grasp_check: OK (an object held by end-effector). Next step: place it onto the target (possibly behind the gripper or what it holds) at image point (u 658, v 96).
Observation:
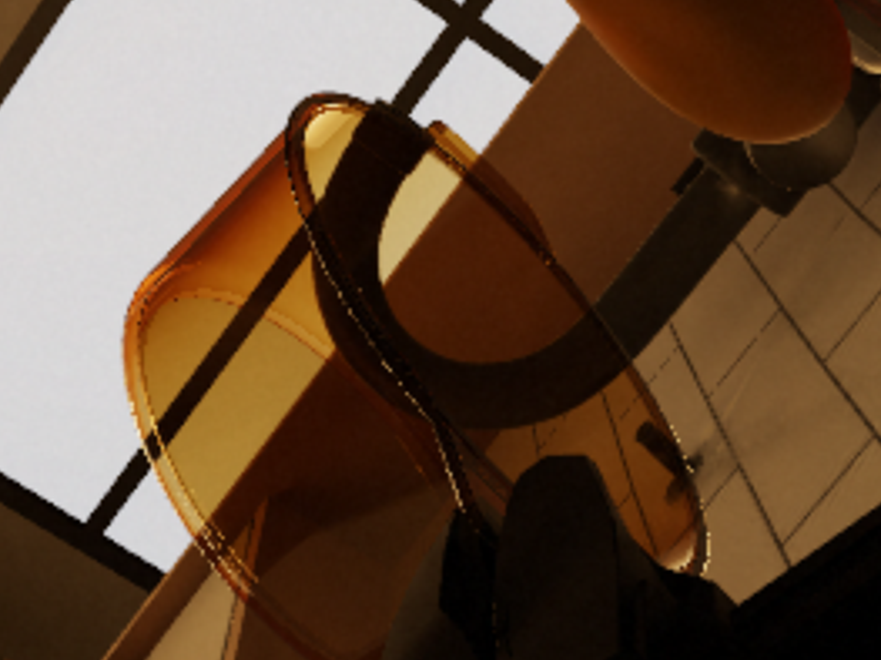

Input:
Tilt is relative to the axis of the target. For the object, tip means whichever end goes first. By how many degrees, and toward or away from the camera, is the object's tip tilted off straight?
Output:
4.4 degrees, toward the camera.
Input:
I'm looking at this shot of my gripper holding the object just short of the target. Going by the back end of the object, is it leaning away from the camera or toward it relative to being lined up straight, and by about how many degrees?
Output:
Away from the camera, 4.4°
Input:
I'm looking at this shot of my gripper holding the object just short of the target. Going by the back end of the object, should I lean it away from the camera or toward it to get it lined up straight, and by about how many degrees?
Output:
Toward the camera, 4.4°
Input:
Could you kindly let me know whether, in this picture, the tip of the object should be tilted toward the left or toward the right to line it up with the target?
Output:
The tip should be tilted toward the left.
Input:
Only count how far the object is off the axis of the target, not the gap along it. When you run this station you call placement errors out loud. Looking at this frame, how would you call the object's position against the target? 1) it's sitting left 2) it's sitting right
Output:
2
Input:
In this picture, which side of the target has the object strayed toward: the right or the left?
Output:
It has strayed toward the right.
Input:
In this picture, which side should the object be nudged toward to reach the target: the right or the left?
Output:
It should be nudged toward the left.
